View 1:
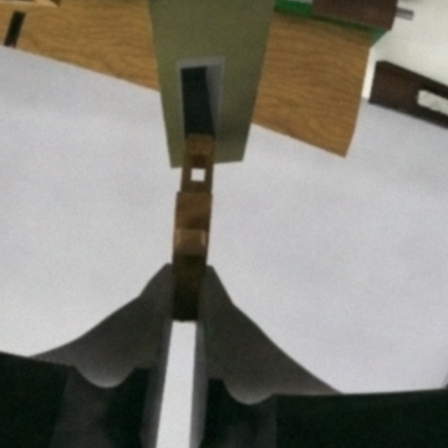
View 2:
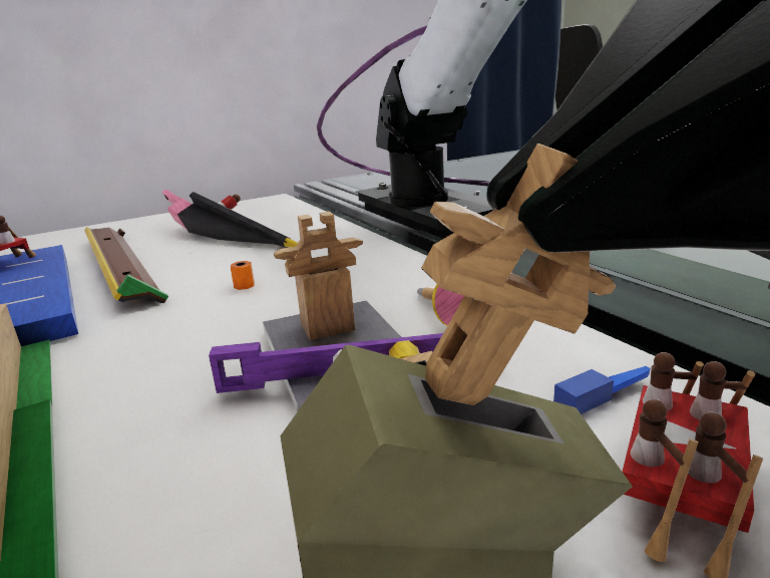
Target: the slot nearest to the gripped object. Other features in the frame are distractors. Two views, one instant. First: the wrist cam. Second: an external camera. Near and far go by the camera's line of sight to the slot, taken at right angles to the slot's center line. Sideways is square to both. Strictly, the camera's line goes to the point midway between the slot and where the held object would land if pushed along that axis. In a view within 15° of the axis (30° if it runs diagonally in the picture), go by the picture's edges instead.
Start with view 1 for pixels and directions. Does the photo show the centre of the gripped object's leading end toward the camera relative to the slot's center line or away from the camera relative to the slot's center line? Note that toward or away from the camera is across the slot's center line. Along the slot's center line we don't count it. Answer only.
away
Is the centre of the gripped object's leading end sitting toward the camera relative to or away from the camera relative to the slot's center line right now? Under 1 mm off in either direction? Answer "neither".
away
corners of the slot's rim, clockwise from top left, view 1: (180, 68), (221, 64), (215, 141), (185, 144)
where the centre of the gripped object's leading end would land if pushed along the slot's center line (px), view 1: (199, 135)
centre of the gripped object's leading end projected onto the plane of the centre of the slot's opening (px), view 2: (443, 399)
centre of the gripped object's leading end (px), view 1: (200, 141)
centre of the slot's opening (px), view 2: (491, 411)
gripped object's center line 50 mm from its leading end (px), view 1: (187, 288)
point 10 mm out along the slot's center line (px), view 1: (204, 137)
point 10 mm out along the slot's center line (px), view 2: (515, 385)
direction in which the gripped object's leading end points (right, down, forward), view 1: [0.09, -0.94, 0.32]
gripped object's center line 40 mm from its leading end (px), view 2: (533, 250)
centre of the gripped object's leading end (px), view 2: (449, 393)
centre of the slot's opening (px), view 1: (200, 109)
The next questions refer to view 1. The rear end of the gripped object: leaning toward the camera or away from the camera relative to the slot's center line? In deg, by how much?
away, 1.3°
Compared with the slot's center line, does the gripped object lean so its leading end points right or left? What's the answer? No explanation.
right
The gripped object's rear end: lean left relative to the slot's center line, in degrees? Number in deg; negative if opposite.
11.1
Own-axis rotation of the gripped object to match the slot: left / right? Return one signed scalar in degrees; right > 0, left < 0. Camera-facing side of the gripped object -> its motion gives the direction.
-0.7
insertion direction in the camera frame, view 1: [-0.10, -0.93, 0.36]
